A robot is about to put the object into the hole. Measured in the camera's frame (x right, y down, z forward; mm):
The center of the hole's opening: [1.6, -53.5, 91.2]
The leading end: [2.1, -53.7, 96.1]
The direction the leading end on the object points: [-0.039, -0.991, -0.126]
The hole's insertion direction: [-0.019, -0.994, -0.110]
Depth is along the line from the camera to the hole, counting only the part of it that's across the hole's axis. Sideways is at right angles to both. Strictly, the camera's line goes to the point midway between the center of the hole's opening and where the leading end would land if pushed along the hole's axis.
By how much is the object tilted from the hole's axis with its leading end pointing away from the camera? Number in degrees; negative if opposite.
-1
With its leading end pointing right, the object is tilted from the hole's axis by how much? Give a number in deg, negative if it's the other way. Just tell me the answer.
-1
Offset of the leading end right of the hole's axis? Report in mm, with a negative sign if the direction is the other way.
0
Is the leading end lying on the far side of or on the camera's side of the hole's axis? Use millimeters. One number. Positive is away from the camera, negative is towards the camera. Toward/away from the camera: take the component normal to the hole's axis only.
+5
